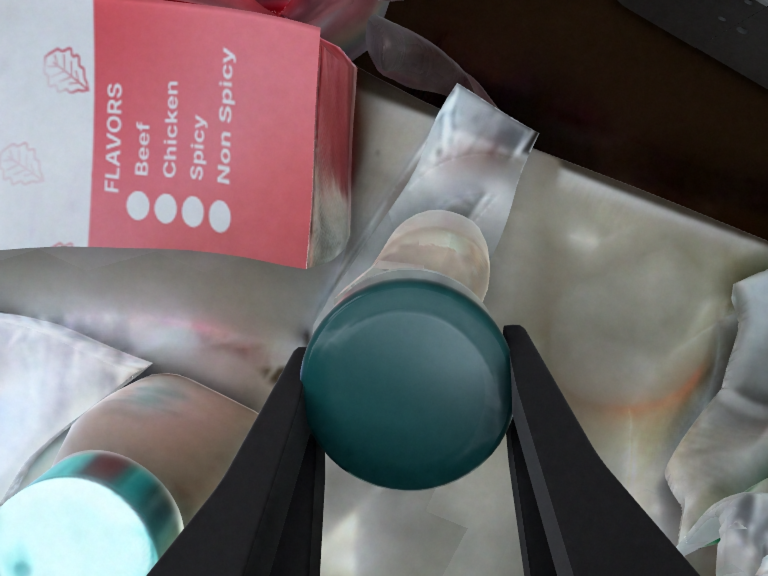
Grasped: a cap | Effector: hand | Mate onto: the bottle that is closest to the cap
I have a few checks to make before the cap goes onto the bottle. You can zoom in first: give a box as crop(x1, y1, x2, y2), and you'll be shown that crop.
crop(270, 240, 530, 500)
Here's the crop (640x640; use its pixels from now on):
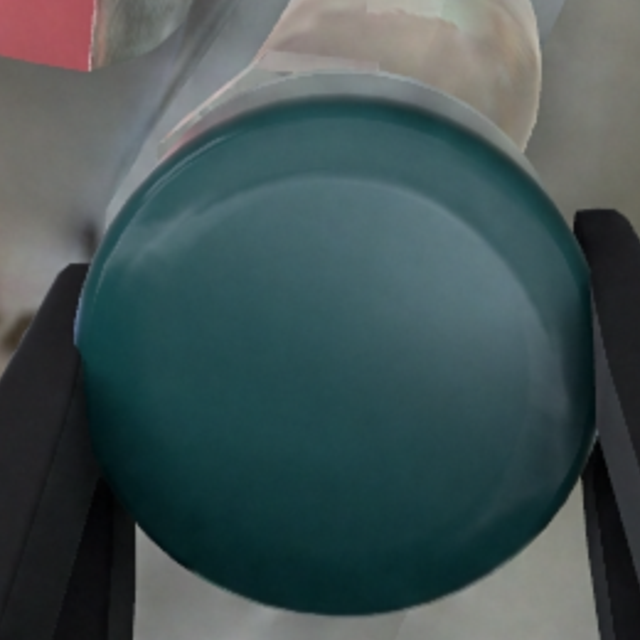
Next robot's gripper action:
Shift the cap 5.2 mm left. Then push it straight on.
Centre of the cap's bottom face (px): x=344, y=292
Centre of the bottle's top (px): x=298, y=223
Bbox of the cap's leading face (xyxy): [122, 68, 571, 508]
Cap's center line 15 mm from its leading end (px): x=339, y=342
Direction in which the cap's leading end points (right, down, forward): [0.06, -0.13, 0.99]
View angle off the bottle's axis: 12°
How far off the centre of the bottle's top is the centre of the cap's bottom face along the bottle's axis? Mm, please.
Can't tell exactly when looking along the axis: roughly 16 to 32 mm. A side view would help.
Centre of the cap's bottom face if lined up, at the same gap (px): x=279, y=283
